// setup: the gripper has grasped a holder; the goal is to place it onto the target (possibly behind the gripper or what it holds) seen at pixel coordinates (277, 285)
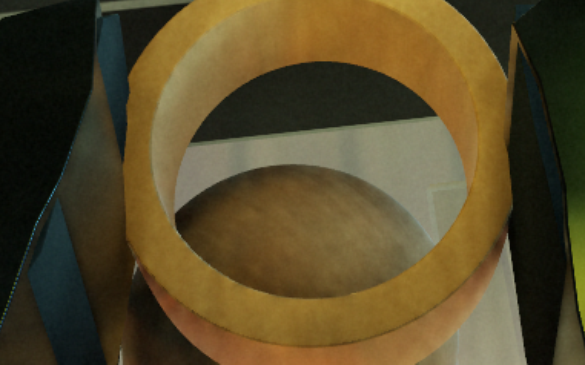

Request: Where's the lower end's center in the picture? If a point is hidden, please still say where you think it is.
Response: [320, 191]

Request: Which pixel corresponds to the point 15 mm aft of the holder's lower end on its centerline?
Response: [314, 132]

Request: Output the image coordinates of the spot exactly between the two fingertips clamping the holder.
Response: [312, 46]

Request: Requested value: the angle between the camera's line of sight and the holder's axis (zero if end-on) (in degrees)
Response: 22°

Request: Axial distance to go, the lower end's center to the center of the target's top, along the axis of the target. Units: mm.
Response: Unclear from nearly end-on: probably 0 to 14 mm. A look from the side would help.

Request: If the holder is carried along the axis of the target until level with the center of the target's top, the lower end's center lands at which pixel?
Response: [322, 213]

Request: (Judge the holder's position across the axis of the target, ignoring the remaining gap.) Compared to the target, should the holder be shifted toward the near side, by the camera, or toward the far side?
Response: Toward the near side, 6.9 mm.

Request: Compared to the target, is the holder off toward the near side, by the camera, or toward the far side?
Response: Toward the far side, 6.9 mm.

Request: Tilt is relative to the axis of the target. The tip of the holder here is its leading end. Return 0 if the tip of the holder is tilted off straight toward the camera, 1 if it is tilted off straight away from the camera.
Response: 0

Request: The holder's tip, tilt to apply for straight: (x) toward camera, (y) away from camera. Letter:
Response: y

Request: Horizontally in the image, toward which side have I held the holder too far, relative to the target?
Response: The right.
